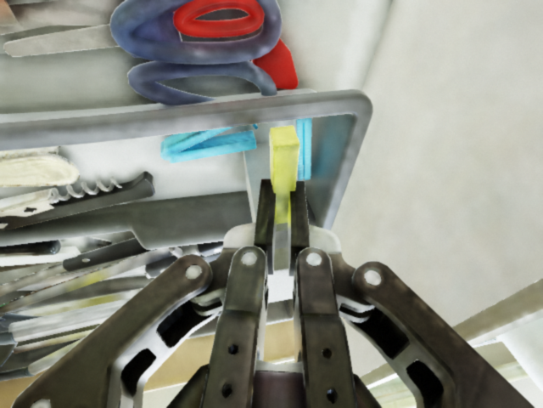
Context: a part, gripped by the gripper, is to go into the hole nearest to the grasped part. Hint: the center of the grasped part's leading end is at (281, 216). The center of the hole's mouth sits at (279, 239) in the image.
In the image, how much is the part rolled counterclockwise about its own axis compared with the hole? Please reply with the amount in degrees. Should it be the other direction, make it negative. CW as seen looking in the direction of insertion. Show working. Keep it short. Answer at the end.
Across its leading end, its midline runs from (272, 217) to (290, 215)
Matched to the hole, that would run from (272, 217) to (290, 214)
So it's rolled about 1° clockwise
=> -1

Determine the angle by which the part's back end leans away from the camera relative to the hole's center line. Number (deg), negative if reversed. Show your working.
If it were straight, the part would be seen about 36° from end-on
It's seen about 30° from end-on
Its back end leans 36 - 30 = 6° toward the camera, so its leading end points away from the camera
=> -6

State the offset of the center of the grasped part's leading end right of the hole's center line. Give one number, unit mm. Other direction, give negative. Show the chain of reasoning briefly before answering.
Leading end at (281, 216), hole at (279, 239)
Gap along the axis ≈ 11.8 mm
Pushed straight in, it lands at (280, 228)
Its miss has a component of 0.3 px right
Scale that way ≈ 1.83 px/mm
Offset = 0.3 / 1.83 = 0.2 mm
=> +0.2

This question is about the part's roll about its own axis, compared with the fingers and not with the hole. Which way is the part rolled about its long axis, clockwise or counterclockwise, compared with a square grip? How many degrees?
counterclockwise, 12 degrees

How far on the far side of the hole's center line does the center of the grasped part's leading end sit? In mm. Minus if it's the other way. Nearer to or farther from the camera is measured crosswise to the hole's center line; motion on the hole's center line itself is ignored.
+7.0

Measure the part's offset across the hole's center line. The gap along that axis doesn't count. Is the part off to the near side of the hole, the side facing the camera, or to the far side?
far

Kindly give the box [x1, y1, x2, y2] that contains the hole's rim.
[268, 230, 291, 249]

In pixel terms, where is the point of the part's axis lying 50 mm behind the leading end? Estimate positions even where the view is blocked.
(284, 149)

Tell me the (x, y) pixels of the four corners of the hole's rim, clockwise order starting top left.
(268, 232), (287, 230), (291, 246), (272, 249)

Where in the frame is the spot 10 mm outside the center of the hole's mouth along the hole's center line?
(280, 229)

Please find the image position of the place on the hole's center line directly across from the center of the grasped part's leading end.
(280, 227)

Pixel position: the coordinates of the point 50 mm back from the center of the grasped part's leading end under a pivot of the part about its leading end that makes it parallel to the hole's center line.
(285, 139)
